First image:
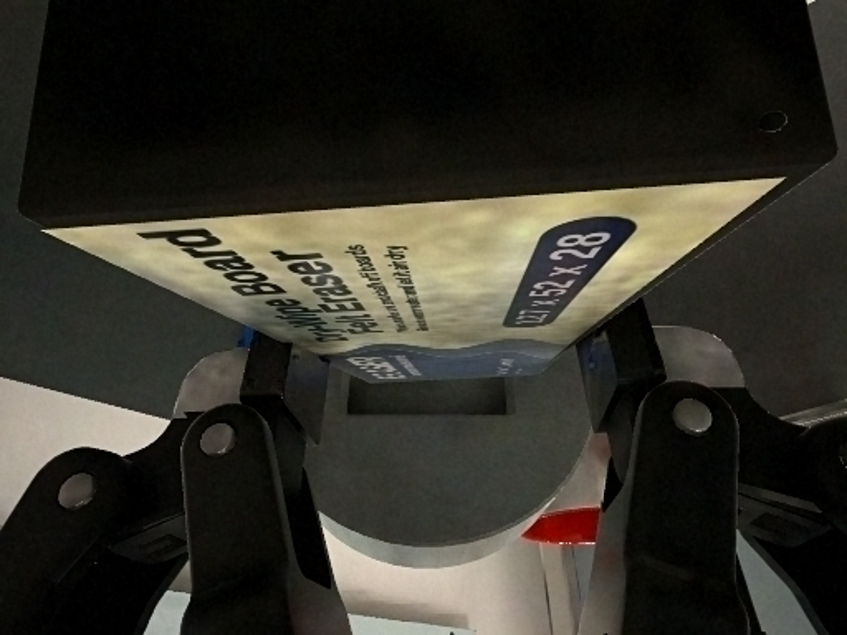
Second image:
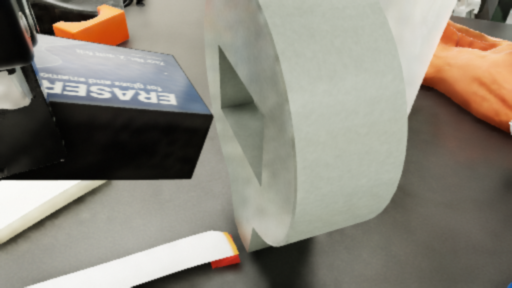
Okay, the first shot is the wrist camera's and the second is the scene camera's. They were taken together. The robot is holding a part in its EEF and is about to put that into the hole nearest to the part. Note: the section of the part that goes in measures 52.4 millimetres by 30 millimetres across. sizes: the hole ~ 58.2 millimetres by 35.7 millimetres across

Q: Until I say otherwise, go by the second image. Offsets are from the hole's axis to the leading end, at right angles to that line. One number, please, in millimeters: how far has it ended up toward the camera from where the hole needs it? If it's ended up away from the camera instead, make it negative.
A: -5.5 mm
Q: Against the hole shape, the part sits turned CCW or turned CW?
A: CCW
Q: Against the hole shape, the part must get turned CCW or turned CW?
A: CW
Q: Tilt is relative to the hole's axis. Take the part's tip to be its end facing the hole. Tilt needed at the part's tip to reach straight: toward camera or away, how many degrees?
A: Toward, 17°
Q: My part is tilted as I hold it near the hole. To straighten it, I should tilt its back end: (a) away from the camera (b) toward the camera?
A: a
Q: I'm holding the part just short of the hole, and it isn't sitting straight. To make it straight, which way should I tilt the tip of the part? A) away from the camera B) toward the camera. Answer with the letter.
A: B
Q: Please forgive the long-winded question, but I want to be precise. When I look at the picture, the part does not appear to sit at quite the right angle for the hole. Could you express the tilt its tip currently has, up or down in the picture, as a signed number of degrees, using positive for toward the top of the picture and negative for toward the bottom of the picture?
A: -14°
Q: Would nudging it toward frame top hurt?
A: Yes
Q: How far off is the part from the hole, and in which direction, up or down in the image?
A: 4.0 mm up
